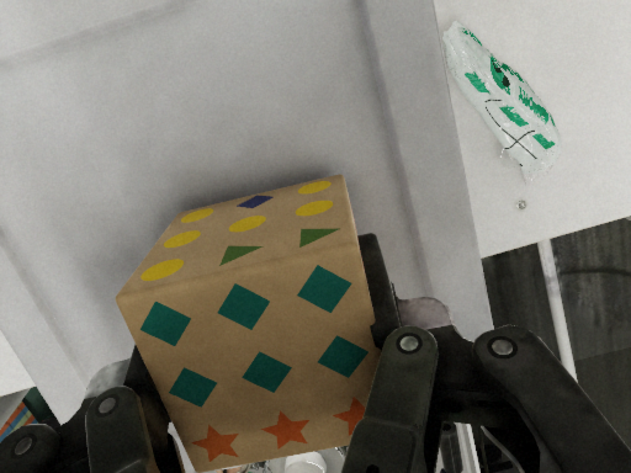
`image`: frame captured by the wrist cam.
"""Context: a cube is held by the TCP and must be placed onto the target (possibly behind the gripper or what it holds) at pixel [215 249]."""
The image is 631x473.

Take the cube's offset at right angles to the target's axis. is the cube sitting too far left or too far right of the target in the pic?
too far right
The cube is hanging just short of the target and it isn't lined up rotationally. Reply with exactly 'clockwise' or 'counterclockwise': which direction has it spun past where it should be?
clockwise
